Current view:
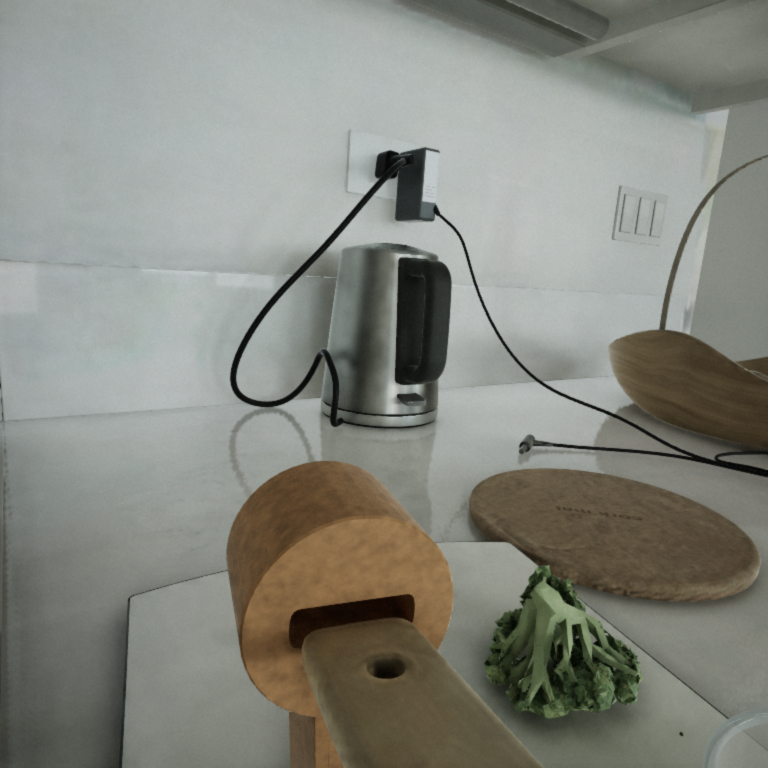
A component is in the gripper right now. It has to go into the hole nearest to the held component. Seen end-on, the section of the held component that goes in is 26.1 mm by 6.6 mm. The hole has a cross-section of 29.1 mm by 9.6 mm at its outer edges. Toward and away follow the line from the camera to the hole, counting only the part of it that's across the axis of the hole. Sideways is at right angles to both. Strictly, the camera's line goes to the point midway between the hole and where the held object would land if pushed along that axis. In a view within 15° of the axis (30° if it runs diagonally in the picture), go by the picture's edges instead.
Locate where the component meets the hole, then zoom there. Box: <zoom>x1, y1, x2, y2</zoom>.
<zoom>220, 468, 520, 768</zoom>
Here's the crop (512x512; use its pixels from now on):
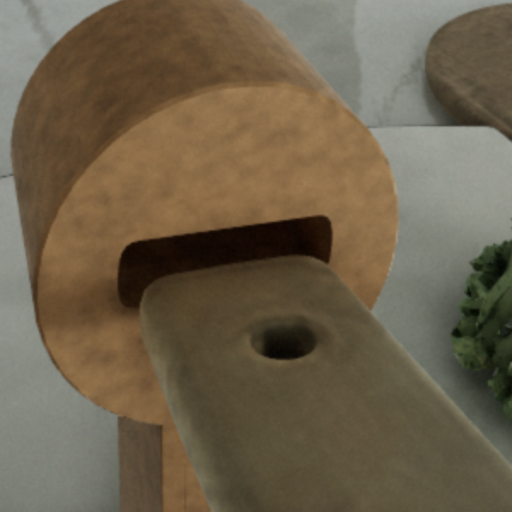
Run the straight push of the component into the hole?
Not yet. Tilt the component's back end 5° left and 8° farther from the camera, pivoting on its leading end. Move the component 1.3 mm right and 2.4 mm closer to the camera. Then guide it straight in.
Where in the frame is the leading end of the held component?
(227, 282)
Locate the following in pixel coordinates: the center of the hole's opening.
(228, 260)
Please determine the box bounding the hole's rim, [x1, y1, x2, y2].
[116, 213, 334, 311]
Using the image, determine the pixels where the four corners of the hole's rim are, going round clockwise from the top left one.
(118, 243), (334, 213), (329, 276), (116, 311)
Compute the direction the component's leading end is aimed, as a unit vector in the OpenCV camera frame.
[-0.35, -0.06, 0.93]
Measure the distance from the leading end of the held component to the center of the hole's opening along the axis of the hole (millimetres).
0.7 mm
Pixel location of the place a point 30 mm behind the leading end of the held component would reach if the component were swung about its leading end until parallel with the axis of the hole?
(311, 464)
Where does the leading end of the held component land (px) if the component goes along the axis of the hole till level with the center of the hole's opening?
(226, 279)
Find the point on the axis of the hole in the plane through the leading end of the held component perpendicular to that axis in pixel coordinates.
(230, 263)
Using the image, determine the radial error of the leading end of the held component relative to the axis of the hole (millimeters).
2.7 mm
